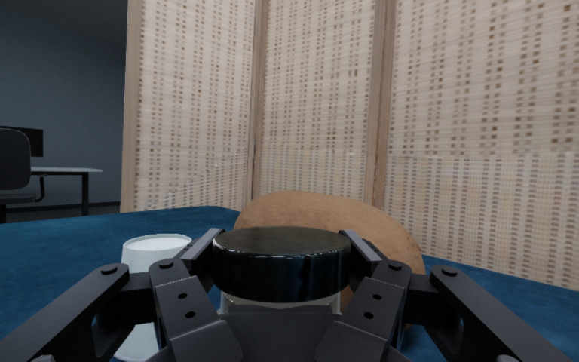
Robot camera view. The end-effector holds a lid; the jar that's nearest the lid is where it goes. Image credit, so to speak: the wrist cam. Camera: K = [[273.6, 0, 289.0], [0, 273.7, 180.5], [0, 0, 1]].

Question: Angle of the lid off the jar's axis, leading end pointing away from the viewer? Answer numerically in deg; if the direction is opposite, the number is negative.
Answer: -3

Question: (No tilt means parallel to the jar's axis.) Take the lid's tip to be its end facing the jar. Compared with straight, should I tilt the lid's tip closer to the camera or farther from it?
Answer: Farther from the camera.
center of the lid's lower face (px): [281, 272]
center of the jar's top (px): [281, 282]
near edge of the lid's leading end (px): [280, 303]
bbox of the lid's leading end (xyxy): [212, 254, 349, 303]
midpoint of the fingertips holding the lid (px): [282, 244]
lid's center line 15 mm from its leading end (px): [282, 241]
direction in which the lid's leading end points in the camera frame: [-0.02, 1.00, 0.01]
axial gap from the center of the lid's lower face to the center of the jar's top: 6 mm
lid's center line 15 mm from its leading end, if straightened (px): [282, 242]
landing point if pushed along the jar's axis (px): [281, 285]
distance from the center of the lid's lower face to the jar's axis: 3 mm
